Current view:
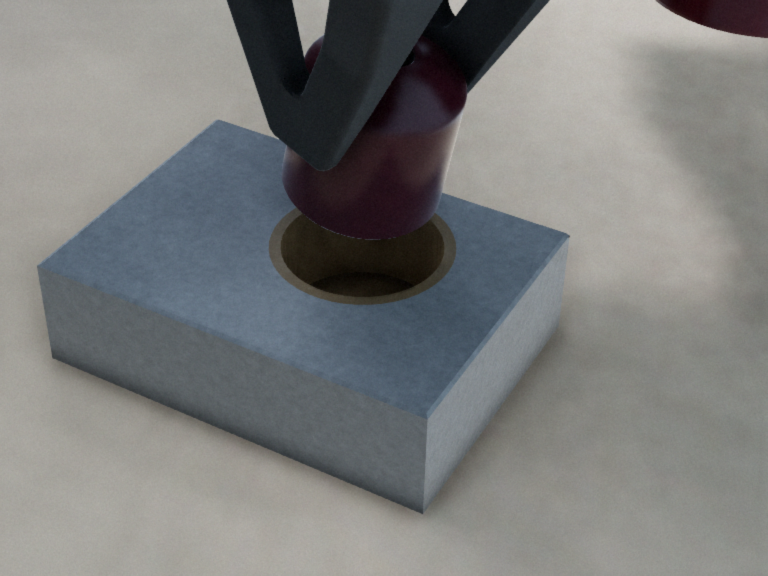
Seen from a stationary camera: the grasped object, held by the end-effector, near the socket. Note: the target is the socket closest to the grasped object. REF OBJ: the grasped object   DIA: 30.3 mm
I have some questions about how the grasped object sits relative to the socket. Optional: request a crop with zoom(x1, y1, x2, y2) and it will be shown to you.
zoom(210, 30, 570, 390)
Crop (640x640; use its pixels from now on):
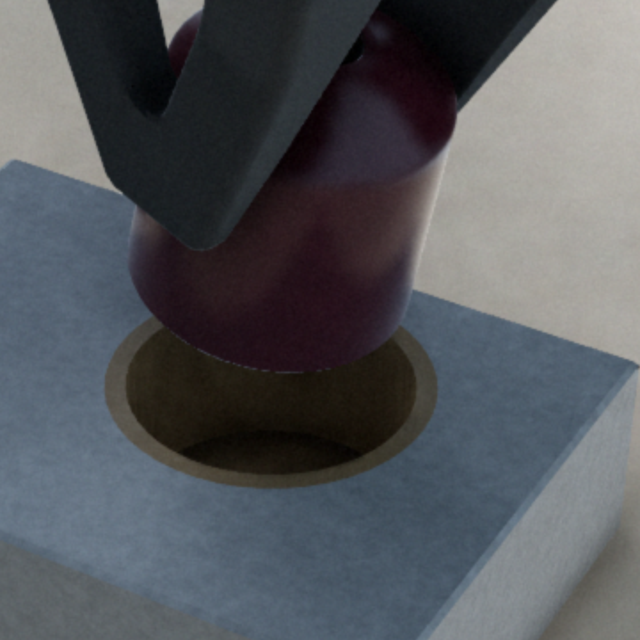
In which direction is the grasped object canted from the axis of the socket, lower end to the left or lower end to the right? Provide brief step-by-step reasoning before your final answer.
Lower end at [269, 270]
10 mm back along its center line: [285, 201]
If it were straight, that would be at [269, 190]
The difference has a component of 15.4 px to the right
At about 9.68 px/mm, that's 15.4 / 9.68 = 1.6 mm
Its rear end leans asin(1.6 / 10) = 9° that way, so its lower end points to the left
Answer: left
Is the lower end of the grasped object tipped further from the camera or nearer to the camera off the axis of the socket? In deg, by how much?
further, 9°
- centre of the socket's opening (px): [271, 382]
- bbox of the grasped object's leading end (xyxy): [126, 172, 409, 374]
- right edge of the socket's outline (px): [416, 384]
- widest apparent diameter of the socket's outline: 291 px
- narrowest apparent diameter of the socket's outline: 175 px
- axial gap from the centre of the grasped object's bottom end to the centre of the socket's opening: 14.6 mm
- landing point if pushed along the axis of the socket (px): [268, 380]
